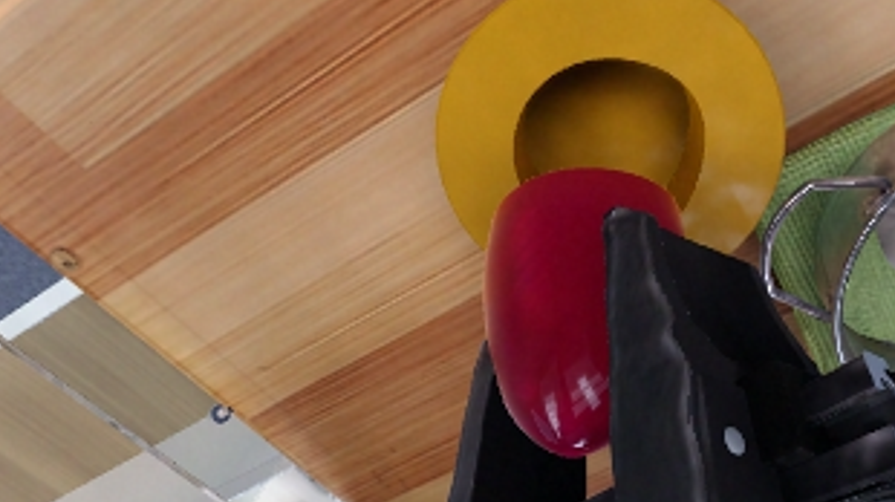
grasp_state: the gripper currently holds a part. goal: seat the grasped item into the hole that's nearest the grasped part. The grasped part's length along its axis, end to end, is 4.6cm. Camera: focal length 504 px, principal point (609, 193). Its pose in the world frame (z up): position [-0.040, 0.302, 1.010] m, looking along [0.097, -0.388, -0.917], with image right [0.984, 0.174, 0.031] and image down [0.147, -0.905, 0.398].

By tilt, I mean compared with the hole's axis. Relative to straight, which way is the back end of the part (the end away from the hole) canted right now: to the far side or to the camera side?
Far side
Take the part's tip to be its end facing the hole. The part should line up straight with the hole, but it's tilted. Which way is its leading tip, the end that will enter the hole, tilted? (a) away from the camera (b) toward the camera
b
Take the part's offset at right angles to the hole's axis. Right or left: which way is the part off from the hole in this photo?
It's off to the left.
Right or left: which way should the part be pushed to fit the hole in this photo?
It should be pushed to the right.
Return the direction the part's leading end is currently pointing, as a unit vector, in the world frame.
[-0.08, 0.34, -0.94]
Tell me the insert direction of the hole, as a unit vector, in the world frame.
[0.00, 0.00, -1.00]
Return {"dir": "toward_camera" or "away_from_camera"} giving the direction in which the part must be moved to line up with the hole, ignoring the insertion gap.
{"dir": "toward_camera"}
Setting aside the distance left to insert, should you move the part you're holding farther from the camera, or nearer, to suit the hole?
Nearer
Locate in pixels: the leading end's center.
(589, 238)
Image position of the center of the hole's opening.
(612, 158)
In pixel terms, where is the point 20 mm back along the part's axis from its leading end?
(590, 318)
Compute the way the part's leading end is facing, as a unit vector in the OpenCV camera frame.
[-0.05, -0.69, 0.72]
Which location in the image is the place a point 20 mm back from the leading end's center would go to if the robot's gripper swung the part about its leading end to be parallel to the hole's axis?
(588, 291)
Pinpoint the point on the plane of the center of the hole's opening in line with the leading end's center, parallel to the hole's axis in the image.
(589, 222)
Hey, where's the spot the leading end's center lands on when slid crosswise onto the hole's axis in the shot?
(613, 170)
